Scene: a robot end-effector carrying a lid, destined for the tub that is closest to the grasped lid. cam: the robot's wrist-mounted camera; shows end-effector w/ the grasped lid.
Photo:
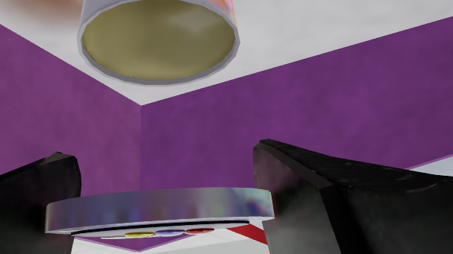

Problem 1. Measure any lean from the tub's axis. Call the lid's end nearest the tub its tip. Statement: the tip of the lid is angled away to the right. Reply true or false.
false
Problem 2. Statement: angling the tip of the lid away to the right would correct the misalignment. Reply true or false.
true
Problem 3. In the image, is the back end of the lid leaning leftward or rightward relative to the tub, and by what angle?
Rightward, 2°
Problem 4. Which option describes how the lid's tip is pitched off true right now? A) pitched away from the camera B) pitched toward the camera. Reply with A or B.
B
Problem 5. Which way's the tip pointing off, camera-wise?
Toward the camera.
